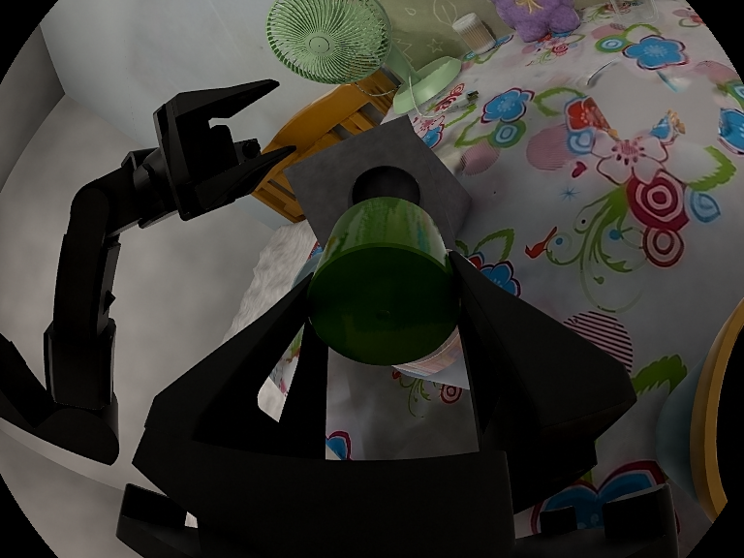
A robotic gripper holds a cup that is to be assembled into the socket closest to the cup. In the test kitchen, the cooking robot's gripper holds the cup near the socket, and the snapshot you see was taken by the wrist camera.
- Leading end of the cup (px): [385, 251]
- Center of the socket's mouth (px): [385, 204]
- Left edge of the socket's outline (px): [347, 203]
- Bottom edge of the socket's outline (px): [385, 240]
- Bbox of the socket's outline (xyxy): [347, 165, 424, 240]
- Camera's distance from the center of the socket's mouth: 19.9 cm
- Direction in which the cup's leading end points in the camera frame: [0.06, -0.54, 0.84]
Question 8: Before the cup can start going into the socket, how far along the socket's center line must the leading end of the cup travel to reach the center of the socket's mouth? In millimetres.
Can't tell exactly from nearly end-on: probably 58 to 78 mm. A look from the side would help.
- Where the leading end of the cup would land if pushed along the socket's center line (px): [386, 213]
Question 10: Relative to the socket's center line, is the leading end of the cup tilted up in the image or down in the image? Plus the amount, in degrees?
5° up
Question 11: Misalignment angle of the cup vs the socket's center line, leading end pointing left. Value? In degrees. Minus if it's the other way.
-1
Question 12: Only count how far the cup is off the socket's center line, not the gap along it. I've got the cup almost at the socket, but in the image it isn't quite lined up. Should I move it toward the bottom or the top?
top
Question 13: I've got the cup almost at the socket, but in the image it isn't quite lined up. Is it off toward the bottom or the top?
bottom
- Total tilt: 5°
